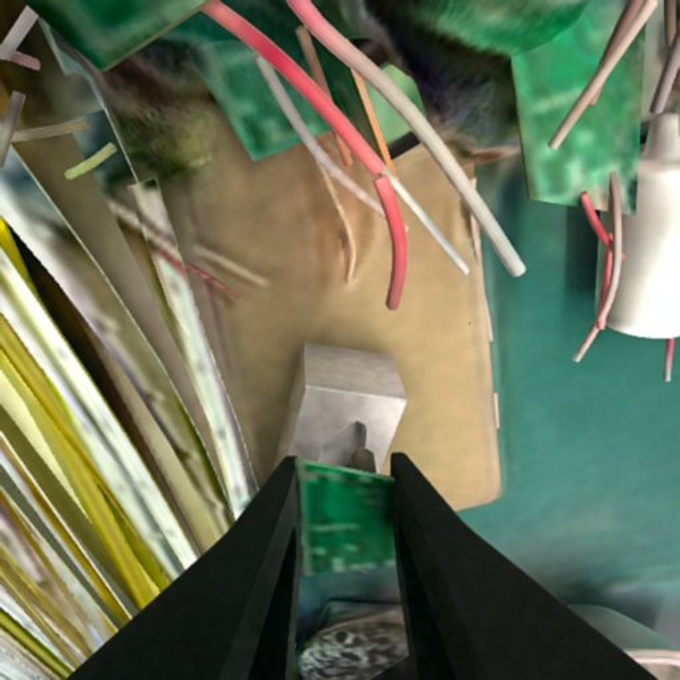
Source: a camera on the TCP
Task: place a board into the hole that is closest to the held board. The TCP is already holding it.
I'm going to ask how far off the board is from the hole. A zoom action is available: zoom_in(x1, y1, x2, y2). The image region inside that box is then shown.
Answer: zoom_in(220, 340, 460, 580)
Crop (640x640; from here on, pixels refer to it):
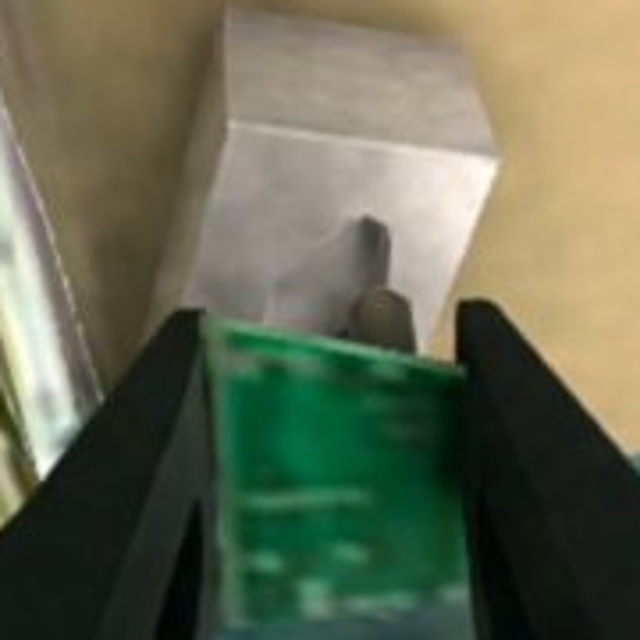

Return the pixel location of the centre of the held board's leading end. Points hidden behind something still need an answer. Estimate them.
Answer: [333, 396]

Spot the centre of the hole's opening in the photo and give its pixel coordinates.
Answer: [317, 328]

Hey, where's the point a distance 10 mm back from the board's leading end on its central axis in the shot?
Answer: [343, 486]

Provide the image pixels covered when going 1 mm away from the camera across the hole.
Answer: 6.9

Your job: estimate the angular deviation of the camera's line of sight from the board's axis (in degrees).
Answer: 48.1°

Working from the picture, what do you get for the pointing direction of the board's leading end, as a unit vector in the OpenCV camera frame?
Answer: [-0.08, -0.50, 0.86]

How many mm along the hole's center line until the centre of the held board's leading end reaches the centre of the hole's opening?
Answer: 13.8 mm

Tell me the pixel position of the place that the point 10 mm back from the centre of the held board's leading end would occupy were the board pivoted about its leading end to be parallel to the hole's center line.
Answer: [344, 487]

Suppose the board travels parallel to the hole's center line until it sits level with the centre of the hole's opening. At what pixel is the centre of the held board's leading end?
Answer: [319, 291]

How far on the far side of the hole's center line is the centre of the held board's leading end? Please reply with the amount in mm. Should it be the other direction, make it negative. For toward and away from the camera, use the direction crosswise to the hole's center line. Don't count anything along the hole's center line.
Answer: -5.2

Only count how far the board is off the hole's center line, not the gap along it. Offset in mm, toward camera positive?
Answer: 5.2 mm

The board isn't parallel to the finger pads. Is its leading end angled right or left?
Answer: left

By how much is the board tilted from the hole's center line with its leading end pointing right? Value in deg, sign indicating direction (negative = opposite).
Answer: 0.5
